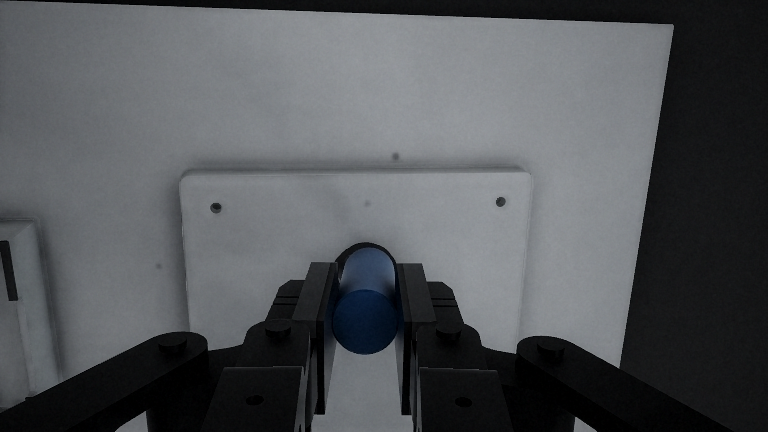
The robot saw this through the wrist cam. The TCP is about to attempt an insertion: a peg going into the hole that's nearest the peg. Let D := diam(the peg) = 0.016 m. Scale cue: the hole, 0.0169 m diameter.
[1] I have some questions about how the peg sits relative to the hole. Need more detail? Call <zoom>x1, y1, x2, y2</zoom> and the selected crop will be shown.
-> <zoom>270, 200, 460, 390</zoom>
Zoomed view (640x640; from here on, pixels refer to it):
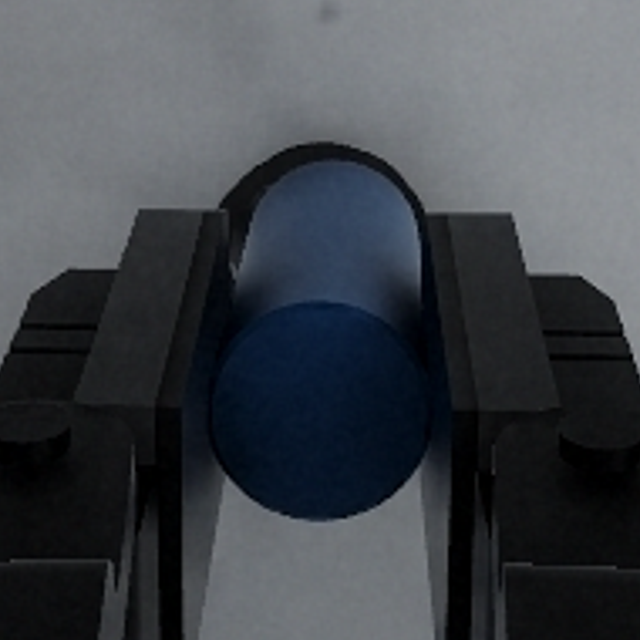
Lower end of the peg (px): [334, 242]
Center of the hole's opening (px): [318, 250]
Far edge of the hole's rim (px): [348, 325]
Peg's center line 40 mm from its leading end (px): [322, 372]
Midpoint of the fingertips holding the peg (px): [323, 364]
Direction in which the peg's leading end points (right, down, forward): [0.00, -0.15, 0.99]
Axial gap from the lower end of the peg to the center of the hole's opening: 5 mm
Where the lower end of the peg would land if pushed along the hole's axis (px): [325, 221]
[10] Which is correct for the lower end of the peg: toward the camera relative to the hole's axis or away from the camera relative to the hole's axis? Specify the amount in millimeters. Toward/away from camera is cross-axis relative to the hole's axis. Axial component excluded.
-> Toward, 3 mm
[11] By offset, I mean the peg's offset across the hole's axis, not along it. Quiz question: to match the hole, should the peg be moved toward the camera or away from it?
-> Away from it
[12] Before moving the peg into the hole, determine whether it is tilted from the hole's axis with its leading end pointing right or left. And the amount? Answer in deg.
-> Right, 6°
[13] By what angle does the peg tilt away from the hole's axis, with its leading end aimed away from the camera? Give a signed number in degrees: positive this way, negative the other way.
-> 11
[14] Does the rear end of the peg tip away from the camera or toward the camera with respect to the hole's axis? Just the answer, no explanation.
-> Toward
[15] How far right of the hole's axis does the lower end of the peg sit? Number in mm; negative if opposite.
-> 2
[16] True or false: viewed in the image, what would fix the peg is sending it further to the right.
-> False
